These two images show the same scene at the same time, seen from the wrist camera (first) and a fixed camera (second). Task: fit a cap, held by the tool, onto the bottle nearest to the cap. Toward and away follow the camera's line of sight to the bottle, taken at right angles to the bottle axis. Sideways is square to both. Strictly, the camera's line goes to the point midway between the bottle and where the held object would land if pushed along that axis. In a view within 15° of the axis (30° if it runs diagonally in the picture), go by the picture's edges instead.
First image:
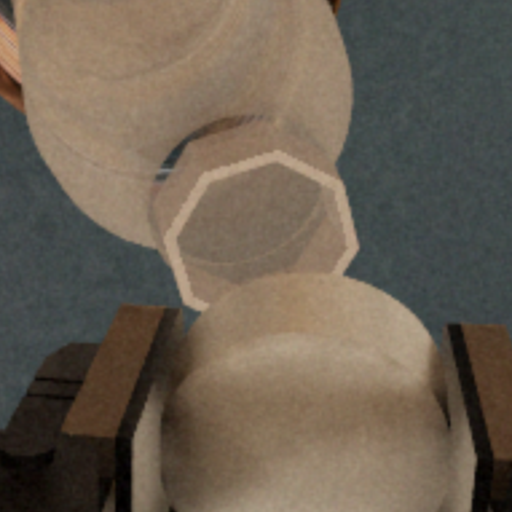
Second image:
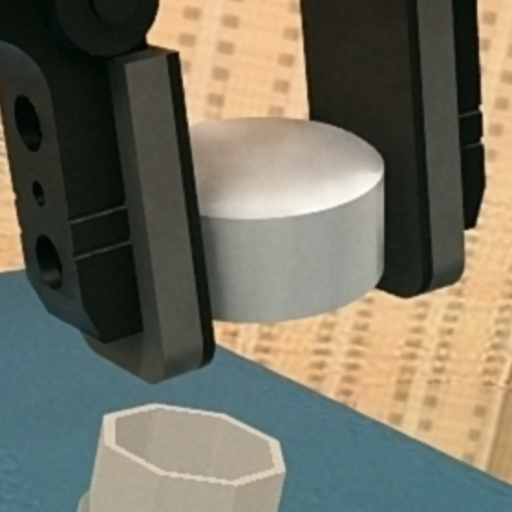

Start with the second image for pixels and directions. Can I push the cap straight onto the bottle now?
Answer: No. Swing the cap's tail end 12° right and 10° away from the camera, pivoting on its leading end. Shift the cap 3.5 mm left and 5.0 mm away from the camera. Then guide it straight on.
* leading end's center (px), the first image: (308,394)
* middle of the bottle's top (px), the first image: (263,243)
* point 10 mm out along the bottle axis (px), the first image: (280,279)
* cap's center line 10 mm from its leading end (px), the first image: (305,444)
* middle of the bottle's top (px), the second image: (193,442)
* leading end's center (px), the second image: (258,265)
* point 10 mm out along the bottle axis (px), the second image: (208,370)
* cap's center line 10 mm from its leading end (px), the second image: (256,189)
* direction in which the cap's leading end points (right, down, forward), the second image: [0.02, 0.91, 0.42]
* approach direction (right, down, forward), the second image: [-0.19, 0.94, 0.27]
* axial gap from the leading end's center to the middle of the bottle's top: 26.4 mm
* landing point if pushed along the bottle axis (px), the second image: (217,463)
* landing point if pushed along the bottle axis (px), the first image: (260,287)
